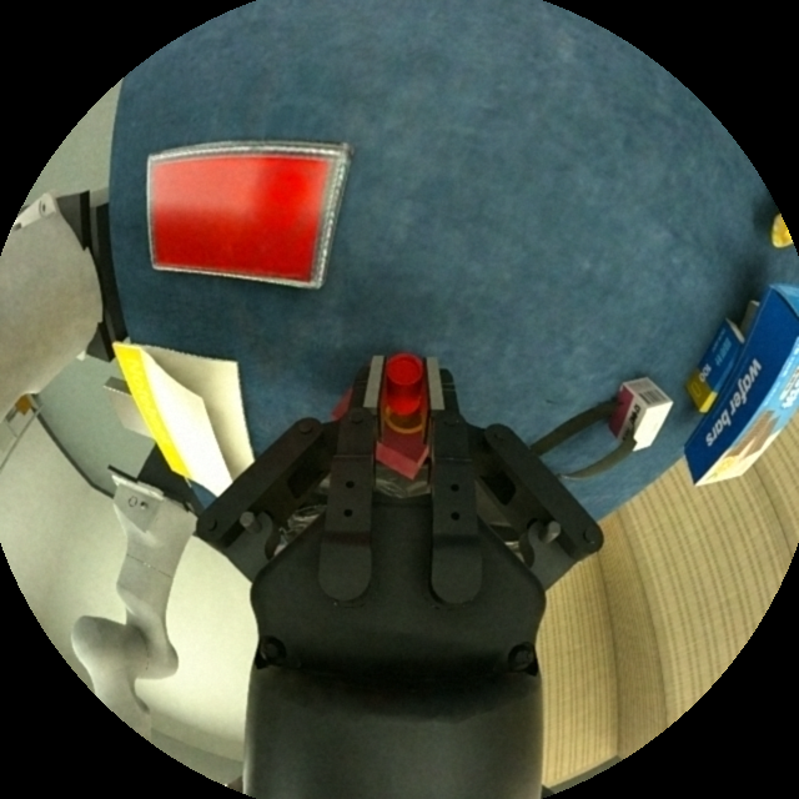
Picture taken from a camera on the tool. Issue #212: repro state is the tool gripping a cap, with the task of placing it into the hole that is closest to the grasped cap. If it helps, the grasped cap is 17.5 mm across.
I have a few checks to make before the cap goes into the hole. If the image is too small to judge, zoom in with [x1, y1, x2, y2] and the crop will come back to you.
[350, 340, 480, 470]
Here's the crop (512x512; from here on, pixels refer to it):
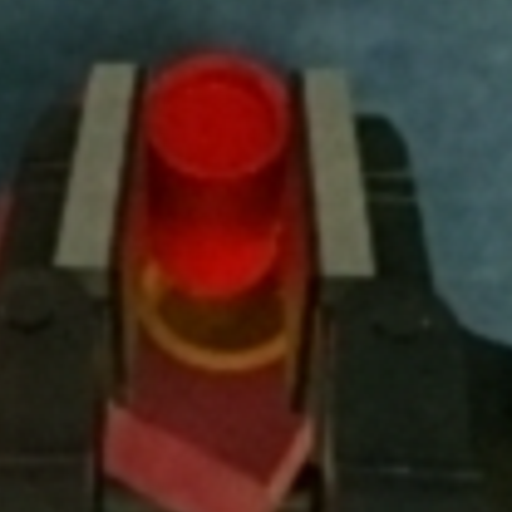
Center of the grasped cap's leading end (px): (212, 240)
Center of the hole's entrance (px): (226, 280)
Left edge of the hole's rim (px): (148, 274)
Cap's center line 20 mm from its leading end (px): (215, 164)
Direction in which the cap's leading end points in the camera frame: [-0.01, 0.47, 0.88]
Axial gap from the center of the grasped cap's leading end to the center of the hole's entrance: 6.6 mm
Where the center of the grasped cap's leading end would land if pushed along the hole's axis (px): (210, 261)

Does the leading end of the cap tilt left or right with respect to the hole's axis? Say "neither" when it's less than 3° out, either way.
neither

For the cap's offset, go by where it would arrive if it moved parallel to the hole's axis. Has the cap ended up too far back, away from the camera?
Yes

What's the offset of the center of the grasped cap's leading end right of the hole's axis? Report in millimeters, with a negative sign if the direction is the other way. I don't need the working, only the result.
-2.5

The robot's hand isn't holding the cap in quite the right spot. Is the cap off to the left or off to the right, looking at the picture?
It's off to the left.
